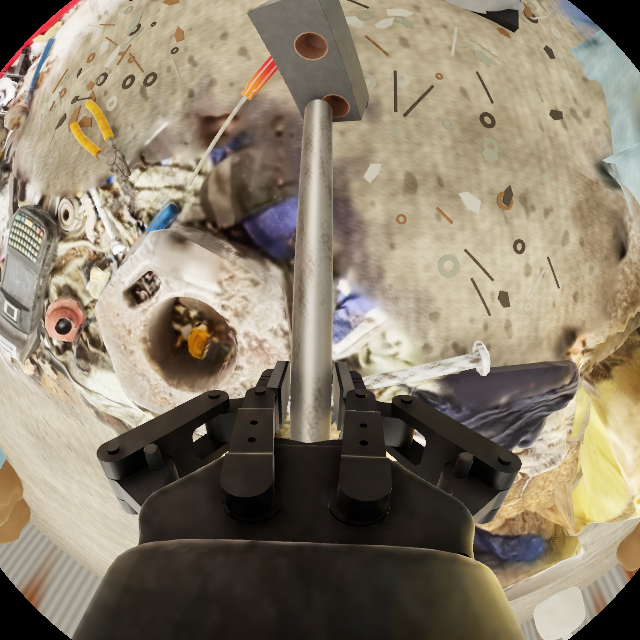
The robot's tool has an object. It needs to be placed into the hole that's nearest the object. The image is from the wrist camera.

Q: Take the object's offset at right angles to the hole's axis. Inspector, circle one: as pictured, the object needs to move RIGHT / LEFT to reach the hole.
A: Right
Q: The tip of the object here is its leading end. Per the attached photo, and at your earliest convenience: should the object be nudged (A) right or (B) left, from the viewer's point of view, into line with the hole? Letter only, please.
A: A
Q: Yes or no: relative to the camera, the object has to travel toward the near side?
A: Yes
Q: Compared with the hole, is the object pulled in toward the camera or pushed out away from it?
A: Pushed out
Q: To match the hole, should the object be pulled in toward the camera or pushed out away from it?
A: Pulled in
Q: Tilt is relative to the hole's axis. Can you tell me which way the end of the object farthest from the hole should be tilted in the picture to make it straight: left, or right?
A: Left
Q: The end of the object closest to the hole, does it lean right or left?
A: It leans left.
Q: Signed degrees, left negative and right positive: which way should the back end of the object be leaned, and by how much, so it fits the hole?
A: -13.6°
